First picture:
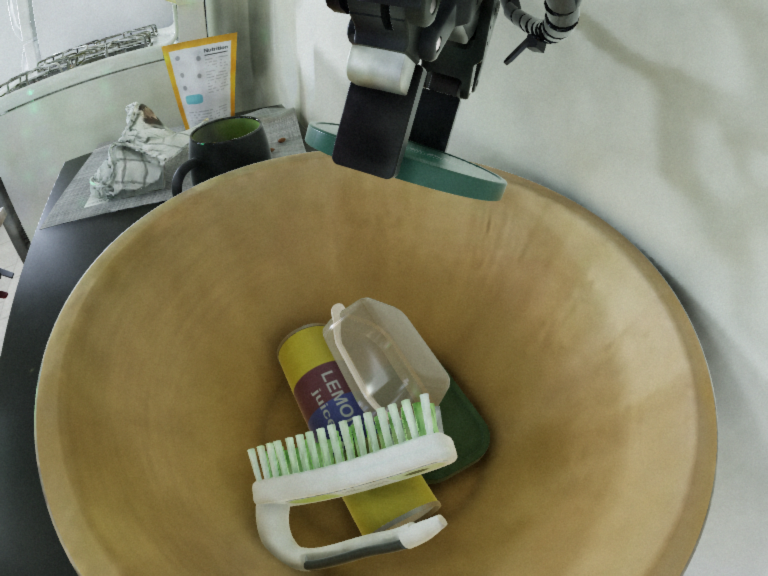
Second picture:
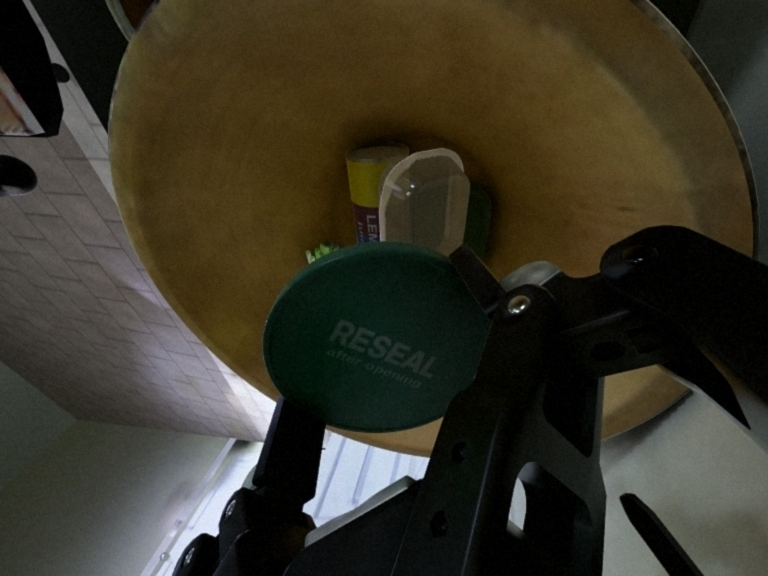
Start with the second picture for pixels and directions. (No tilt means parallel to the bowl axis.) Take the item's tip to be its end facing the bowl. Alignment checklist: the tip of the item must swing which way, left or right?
right
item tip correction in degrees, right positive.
15.1
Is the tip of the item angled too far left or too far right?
Too far left
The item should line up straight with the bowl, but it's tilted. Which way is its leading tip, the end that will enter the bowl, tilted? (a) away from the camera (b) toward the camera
a
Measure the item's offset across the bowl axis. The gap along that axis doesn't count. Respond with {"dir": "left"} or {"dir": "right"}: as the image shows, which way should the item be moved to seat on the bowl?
{"dir": "left"}
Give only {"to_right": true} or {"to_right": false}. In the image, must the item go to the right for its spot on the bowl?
{"to_right": false}
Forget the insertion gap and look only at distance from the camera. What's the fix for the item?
Move it away from the camera.
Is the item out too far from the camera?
No
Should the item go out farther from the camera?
Yes
